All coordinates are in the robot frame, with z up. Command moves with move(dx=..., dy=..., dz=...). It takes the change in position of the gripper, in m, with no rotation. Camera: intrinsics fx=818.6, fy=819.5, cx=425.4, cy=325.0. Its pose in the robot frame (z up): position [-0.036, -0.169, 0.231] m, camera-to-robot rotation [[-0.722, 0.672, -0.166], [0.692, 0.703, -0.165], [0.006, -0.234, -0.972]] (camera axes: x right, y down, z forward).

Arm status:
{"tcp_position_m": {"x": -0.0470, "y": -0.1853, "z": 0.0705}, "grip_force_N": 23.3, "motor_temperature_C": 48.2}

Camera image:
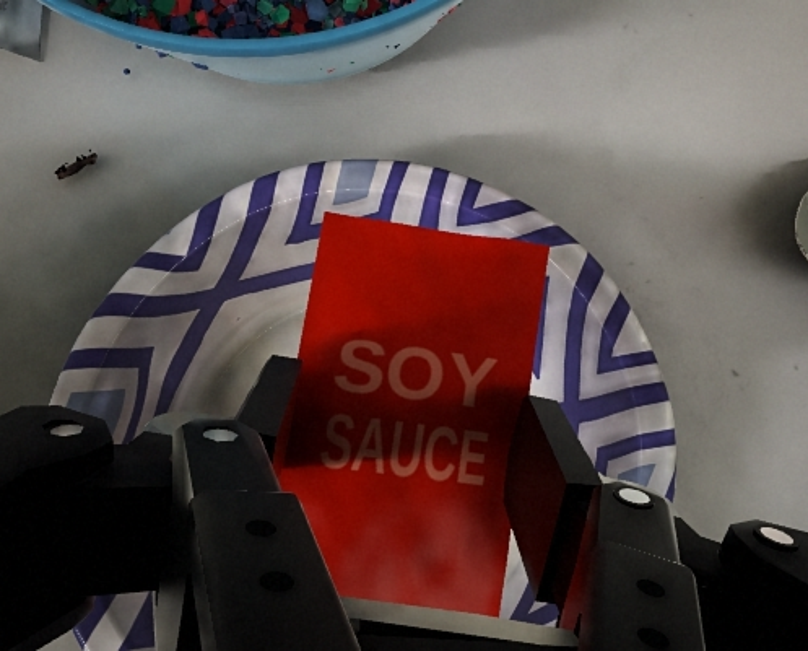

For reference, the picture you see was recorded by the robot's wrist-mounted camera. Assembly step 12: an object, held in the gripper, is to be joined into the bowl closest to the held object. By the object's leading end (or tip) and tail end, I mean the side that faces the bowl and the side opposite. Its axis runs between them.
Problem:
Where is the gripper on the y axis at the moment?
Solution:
-0.1853 m
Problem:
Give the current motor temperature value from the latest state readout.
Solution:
48.2 C
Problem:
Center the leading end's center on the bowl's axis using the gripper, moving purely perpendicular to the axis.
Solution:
move(dx=0.0097, dy=-0.0072, dz=0.0000)
